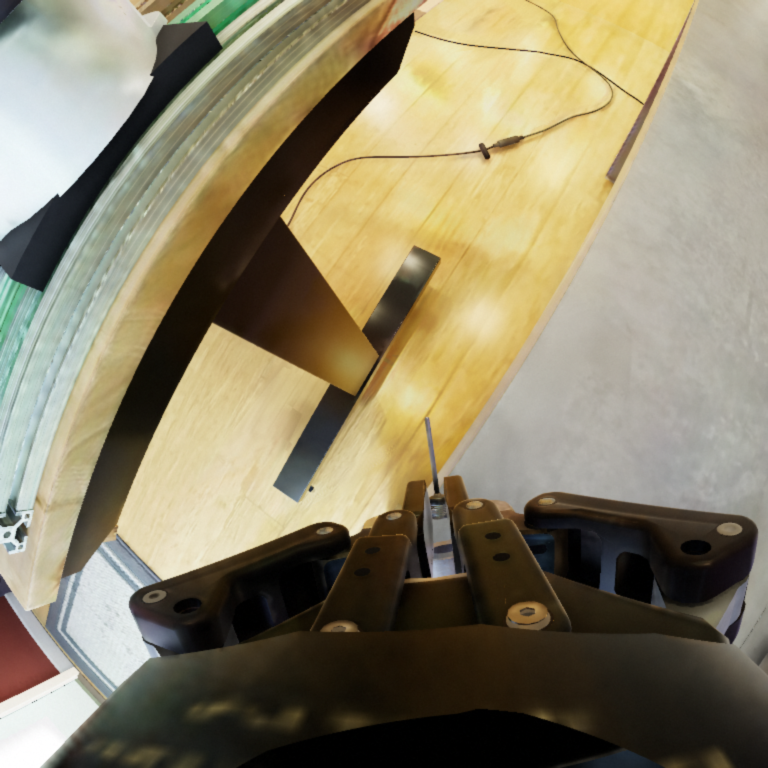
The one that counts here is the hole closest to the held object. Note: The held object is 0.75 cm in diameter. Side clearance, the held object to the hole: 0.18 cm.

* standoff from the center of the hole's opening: 11.1 mm
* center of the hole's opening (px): (444, 548)
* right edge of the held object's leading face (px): (450, 515)
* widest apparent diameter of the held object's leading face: 20 px
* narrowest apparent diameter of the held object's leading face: 5 px
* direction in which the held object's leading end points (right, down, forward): [0.14, 0.98, -0.11]
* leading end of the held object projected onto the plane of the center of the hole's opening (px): (444, 544)
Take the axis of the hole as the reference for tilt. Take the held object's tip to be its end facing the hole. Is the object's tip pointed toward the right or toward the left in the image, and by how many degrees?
Toward the left, 2°
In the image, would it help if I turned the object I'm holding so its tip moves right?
Yes
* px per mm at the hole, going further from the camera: 0.7
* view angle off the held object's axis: 76°
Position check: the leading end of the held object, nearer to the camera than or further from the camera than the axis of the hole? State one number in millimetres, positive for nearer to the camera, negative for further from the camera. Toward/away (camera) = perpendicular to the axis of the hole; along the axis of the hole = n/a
-5.4
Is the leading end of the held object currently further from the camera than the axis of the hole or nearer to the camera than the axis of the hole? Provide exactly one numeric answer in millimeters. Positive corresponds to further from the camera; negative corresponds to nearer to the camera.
+5.4
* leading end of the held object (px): (440, 517)
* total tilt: 3°
